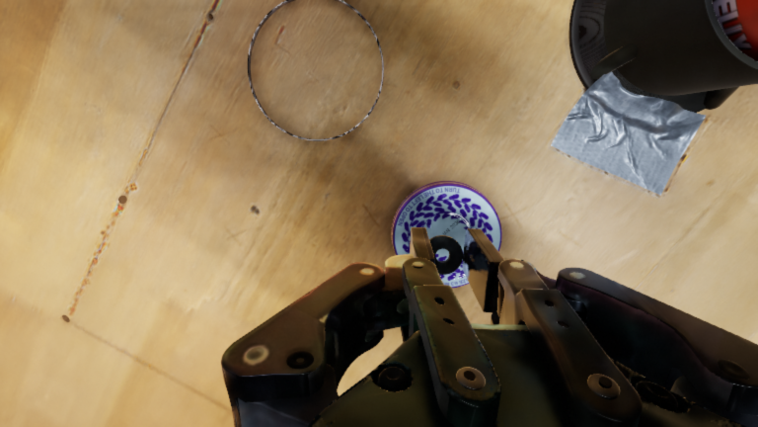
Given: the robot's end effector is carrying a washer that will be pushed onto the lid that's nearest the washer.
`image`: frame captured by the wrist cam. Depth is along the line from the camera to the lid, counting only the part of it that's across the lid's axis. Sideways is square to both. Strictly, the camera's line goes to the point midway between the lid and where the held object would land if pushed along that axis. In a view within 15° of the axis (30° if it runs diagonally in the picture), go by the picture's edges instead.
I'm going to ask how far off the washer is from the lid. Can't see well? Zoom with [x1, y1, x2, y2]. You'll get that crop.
[330, 120, 530, 320]
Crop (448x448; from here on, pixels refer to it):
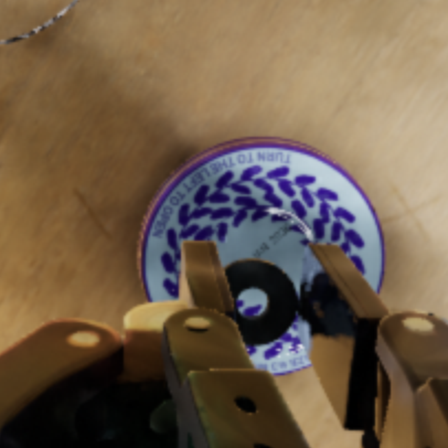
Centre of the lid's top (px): (260, 262)
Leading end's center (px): (251, 300)
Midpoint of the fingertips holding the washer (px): (253, 284)
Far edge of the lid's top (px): (294, 344)
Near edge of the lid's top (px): (225, 176)
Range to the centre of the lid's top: 21.3 cm
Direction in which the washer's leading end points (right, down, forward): [0.01, -0.19, 0.98]
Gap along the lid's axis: 38 mm
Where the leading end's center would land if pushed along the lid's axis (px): (234, 255)
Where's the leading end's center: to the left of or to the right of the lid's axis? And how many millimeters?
6 mm left
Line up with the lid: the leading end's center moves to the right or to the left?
Right
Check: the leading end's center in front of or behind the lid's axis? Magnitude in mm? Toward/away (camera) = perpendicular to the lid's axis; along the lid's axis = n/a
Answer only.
4 mm in front
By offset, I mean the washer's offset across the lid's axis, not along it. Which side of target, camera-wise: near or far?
Near.
